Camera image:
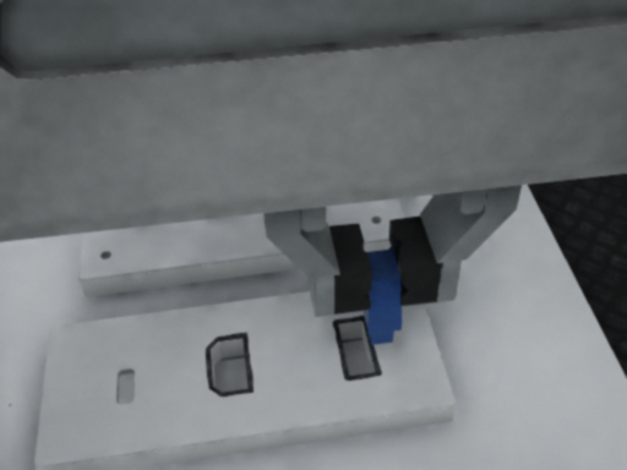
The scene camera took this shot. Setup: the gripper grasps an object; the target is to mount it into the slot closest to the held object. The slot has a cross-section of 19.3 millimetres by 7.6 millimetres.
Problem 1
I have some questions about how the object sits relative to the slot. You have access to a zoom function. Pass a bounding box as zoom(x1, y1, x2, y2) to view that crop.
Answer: zoom(250, 190, 480, 420)
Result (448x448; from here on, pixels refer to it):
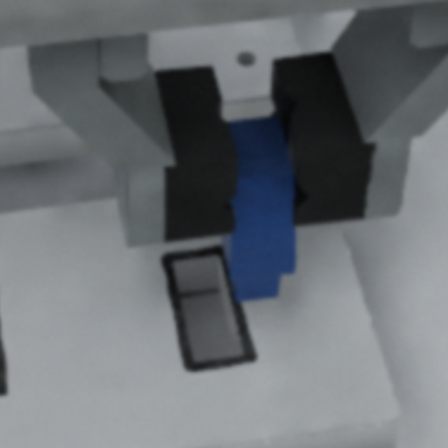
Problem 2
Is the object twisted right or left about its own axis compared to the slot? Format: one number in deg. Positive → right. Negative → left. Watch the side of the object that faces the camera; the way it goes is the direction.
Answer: 0
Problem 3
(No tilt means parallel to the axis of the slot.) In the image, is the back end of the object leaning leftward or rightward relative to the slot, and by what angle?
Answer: Rightward, 2°
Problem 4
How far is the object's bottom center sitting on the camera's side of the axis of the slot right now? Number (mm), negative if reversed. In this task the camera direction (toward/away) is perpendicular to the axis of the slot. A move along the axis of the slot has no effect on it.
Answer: -4.4
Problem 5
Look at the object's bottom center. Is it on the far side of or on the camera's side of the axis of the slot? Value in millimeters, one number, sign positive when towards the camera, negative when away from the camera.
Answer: -4.4
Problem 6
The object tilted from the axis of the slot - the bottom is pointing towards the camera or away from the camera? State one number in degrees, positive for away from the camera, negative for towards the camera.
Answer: 8
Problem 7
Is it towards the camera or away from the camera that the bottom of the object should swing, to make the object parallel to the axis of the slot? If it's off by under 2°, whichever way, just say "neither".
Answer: Towards
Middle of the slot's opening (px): (206, 306)
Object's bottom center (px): (244, 246)
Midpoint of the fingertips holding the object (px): (250, 203)
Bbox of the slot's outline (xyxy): [171, 253, 244, 363]
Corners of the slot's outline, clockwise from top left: (171, 259), (220, 253), (244, 355), (192, 363)
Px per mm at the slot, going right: 6.7
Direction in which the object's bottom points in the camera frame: [0.01, 0.60, 0.80]
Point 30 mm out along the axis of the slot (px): (206, 170)
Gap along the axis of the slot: 8.9 mm
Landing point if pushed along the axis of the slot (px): (243, 283)
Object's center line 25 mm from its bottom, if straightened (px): (247, 128)
